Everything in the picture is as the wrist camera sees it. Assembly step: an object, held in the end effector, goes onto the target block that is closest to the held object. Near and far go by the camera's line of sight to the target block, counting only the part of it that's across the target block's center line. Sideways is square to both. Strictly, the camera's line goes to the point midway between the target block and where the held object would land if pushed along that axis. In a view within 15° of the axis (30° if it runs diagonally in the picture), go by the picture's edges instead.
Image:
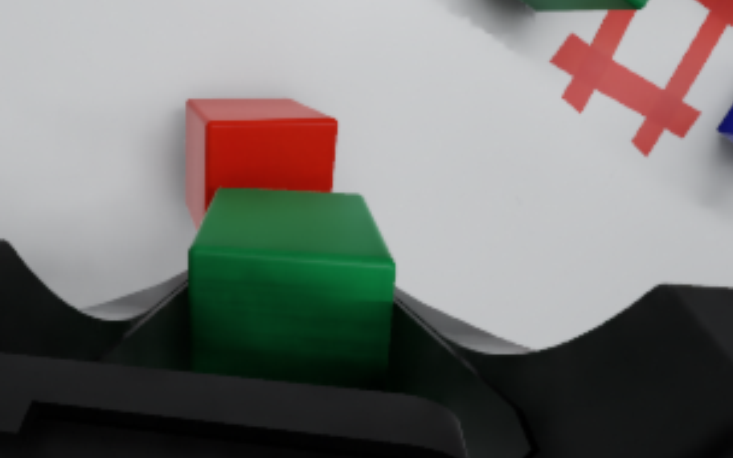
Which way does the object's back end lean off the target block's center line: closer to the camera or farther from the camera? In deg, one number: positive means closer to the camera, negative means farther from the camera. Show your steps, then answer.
Leading end at (286, 255)
30 mm back along its center line: (286, 302)
If it were straight, that would be at (322, 305)
The difference has a component of 20.7 px closer to the camera
At about 2.8 px/mm, that's 20.7 / 2.8 = 7.4 mm
Its back end leans asin(7.4 / 30) = 14° that way, so its leading end points farther from the camera
Answer: 14
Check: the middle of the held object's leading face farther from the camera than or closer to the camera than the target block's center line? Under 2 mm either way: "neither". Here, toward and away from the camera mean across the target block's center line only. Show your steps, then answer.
Leading end at (286, 255), target block at (272, 187)
Gap along the axis ≈ 11.5 mm
Pushed straight on, it lands at (275, 240)
Its miss has a component of 43.4 px farther from the camera
Scale that way ≈ 2.37 px/mm
Offset = 43.4 / 2.37 = 18.3 mm
Answer: farther
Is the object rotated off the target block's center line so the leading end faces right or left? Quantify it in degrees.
right, 15°
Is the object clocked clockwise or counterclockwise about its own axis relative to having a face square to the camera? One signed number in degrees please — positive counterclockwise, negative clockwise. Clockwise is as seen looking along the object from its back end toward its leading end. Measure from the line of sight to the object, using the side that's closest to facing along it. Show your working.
Across its leading end, its midline runs from (217, 250) to (358, 260)
Square to the camera, that would run from (217, 252) to (358, 258)
So it's rolled about 2° clockwise
Answer: -2
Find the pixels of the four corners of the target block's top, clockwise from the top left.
(207, 123), (340, 119), (328, 243), (205, 254)
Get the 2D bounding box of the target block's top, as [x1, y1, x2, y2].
[205, 119, 340, 254]
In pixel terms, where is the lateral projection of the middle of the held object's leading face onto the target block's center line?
(283, 199)
